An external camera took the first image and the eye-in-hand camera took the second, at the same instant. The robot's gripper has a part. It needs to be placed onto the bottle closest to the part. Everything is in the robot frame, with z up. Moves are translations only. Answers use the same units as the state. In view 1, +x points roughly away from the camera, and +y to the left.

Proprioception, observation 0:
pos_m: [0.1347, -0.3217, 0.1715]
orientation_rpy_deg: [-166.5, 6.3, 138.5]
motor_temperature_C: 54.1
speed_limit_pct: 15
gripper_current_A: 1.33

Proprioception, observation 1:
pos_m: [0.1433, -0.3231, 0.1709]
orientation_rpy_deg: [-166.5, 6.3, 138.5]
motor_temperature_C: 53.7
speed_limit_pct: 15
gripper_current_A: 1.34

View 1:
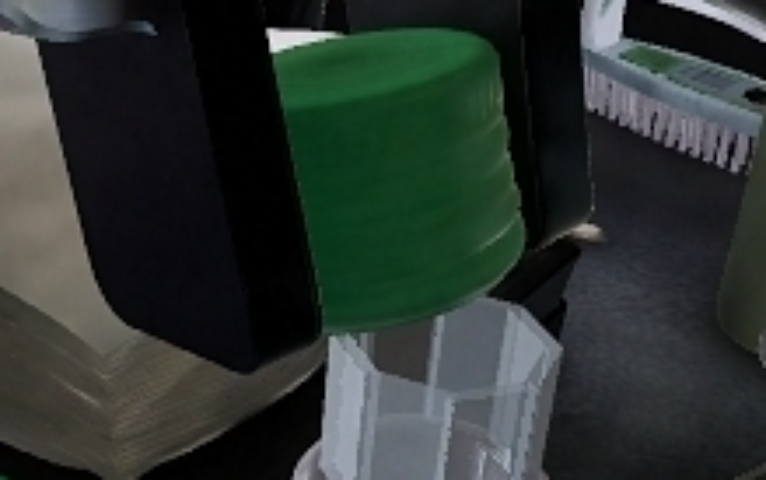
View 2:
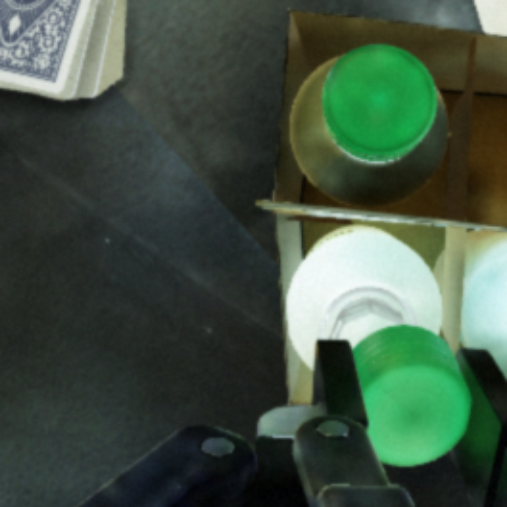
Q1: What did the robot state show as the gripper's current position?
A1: [0.1433, -0.3231, 0.1709]

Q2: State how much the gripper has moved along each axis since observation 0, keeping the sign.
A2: [0.0086, -0.0014, -0.0006]

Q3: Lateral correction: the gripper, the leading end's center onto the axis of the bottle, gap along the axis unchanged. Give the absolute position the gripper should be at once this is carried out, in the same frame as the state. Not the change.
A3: [0.1453, -0.3296, 0.1709]
